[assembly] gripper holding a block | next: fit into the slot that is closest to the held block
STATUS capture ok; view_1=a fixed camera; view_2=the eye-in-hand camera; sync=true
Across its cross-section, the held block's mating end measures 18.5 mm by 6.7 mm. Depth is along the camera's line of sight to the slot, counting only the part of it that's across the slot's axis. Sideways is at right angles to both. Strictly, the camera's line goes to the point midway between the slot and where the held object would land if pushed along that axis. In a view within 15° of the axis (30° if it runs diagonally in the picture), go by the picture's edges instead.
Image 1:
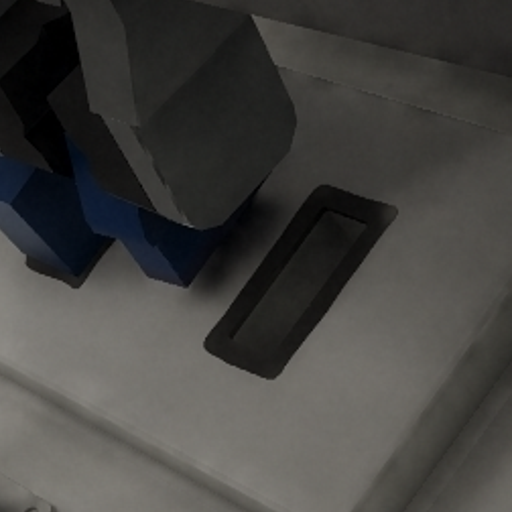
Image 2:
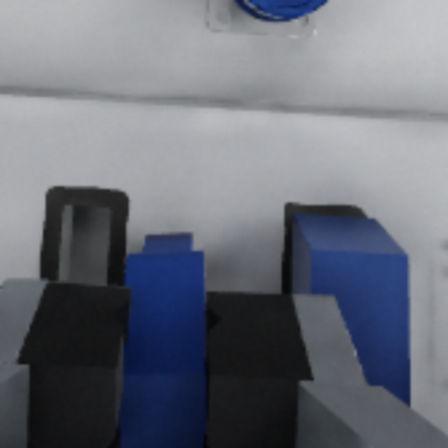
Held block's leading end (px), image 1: x=210, y=223
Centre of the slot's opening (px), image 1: x=297, y=280
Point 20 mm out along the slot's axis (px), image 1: x=214, y=181
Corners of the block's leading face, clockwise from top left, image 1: x=232, y=159, x=273, y=169, x=187, y=288, x=146, y=276
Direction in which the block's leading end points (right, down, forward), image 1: [0.52, 0.57, 0.64]
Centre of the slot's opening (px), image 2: x=82, y=275
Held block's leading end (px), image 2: x=172, y=301
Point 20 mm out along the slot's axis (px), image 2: x=54, y=334
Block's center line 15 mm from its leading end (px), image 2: x=167, y=361
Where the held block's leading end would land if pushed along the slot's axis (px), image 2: x=173, y=291
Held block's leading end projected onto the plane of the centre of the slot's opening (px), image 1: x=224, y=239
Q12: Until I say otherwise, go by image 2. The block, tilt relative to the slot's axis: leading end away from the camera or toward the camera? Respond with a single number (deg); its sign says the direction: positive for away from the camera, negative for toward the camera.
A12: -5.1
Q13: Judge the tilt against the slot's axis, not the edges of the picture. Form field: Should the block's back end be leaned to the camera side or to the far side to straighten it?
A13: The back end should be leaned 5.1° to the camera side.
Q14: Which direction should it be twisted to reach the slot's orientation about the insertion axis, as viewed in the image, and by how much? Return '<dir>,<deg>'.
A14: clockwise,5.9
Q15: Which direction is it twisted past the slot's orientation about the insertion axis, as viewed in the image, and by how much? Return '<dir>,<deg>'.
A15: counterclockwise,5.9
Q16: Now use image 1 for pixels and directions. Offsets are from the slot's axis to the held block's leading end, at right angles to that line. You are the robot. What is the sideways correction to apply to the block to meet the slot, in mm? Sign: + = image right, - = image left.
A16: +3.4 mm
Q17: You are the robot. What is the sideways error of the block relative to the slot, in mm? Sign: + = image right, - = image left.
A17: -3.4 mm
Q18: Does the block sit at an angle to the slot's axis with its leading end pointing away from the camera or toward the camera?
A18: Toward
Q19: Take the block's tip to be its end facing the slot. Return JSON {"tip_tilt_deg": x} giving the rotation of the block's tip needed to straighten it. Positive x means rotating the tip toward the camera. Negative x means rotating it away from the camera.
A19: {"tip_tilt_deg": -2.1}
